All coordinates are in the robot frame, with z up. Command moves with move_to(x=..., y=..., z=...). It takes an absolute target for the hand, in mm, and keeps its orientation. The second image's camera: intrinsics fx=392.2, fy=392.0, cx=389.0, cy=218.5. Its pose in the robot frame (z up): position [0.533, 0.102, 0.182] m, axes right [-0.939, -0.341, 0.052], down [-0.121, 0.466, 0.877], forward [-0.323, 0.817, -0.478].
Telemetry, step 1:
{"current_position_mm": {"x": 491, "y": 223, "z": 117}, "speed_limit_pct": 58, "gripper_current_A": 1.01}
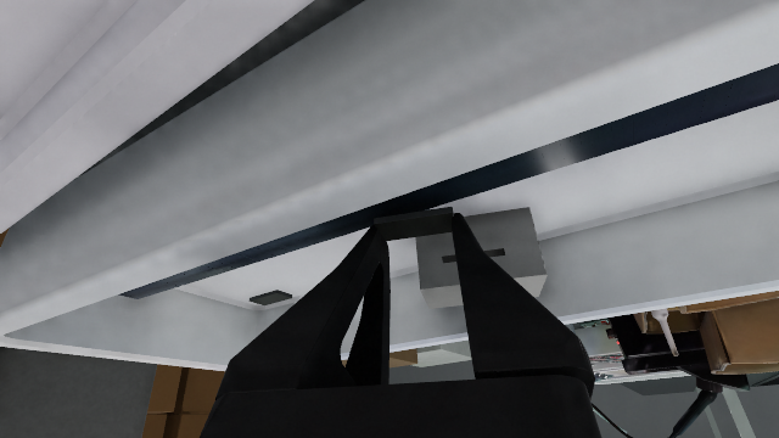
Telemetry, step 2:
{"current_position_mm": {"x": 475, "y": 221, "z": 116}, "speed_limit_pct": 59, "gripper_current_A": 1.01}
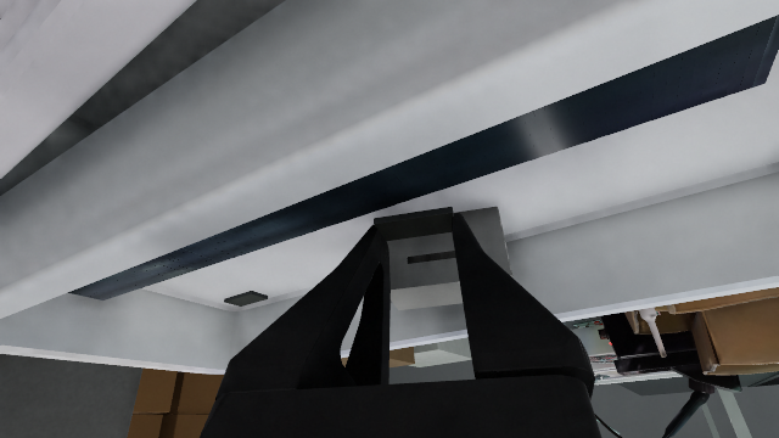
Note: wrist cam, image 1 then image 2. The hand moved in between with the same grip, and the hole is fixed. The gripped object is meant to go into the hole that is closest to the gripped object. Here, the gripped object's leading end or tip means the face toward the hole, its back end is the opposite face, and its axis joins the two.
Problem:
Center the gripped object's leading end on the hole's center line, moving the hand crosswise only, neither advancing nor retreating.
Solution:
move_to(x=471, y=219, z=113)
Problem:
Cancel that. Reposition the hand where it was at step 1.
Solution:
move_to(x=491, y=223, z=117)
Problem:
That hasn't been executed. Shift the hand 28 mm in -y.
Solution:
move_to(x=475, y=193, z=116)
